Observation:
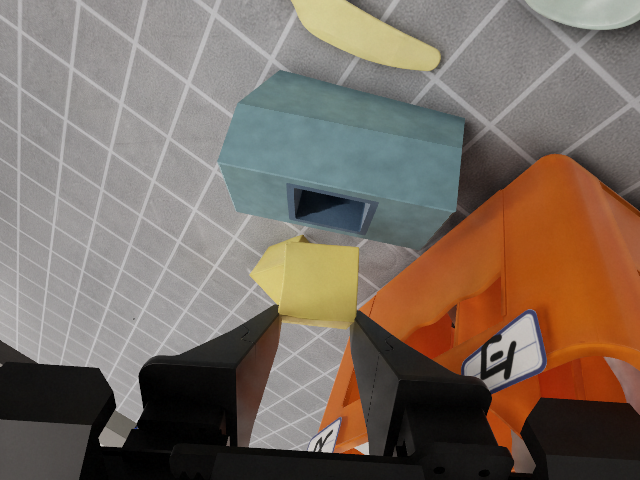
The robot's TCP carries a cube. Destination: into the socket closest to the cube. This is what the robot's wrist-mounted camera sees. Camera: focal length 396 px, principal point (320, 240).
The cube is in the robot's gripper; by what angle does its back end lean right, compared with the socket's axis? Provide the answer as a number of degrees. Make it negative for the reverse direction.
8.4
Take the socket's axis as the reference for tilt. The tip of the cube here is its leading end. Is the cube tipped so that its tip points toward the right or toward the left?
Its tip points toward the left.
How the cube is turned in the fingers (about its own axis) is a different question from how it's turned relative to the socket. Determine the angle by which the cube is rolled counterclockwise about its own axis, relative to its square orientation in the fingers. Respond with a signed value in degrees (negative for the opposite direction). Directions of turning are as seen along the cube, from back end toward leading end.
-1.8
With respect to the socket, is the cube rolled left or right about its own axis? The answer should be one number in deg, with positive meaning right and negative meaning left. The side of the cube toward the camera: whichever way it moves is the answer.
1.6
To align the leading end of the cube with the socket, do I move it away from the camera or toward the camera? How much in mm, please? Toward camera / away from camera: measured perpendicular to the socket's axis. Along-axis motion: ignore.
Toward, 9.5 mm
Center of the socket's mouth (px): (329, 211)
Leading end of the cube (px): (320, 254)
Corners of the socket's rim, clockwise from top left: (293, 187), (370, 203), (359, 232), (294, 218)
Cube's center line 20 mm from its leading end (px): (317, 293)
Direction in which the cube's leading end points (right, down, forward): [0.06, -0.94, 0.35]
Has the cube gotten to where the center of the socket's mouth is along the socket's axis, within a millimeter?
No
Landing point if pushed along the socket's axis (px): (328, 219)
